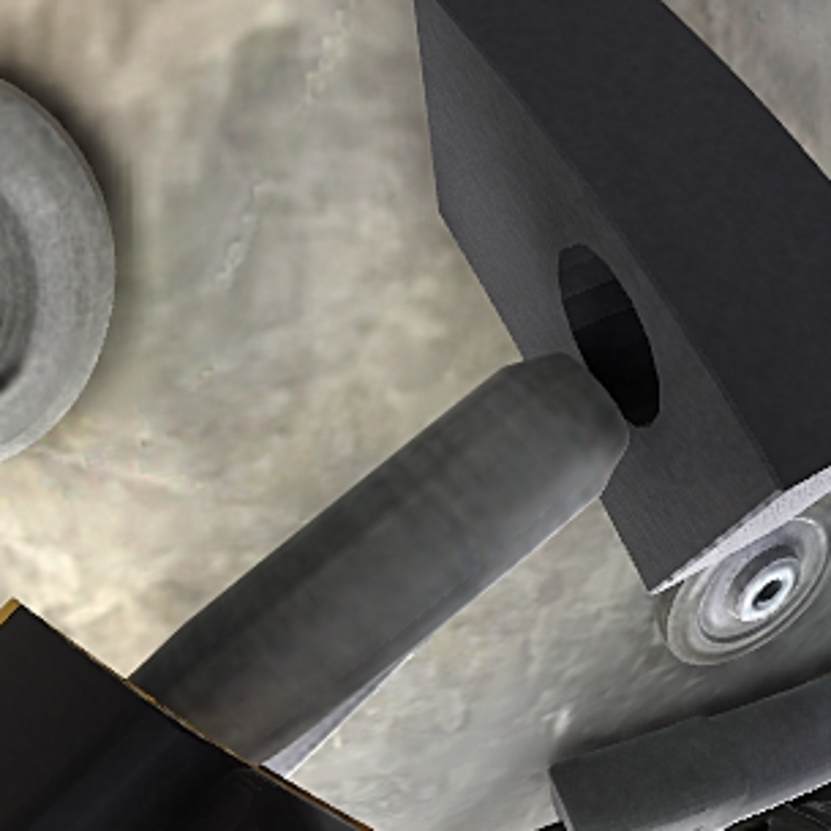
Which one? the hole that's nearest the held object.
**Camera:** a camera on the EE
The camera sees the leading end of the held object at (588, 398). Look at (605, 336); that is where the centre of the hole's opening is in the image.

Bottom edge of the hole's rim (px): (645, 428)
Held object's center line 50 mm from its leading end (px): (326, 614)
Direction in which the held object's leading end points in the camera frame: [0.77, -0.63, 0.08]
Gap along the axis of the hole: 5 mm
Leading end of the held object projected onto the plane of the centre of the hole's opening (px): (616, 385)
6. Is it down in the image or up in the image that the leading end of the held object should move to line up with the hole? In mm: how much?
Up, 7 mm
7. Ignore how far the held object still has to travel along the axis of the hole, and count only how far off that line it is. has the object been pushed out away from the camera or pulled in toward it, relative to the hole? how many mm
pushed out away from the camera, 4 mm
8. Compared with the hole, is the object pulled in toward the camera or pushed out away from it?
Pushed out
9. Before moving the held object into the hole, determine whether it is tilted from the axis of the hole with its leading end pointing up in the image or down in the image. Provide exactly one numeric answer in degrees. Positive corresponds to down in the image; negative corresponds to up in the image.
-15
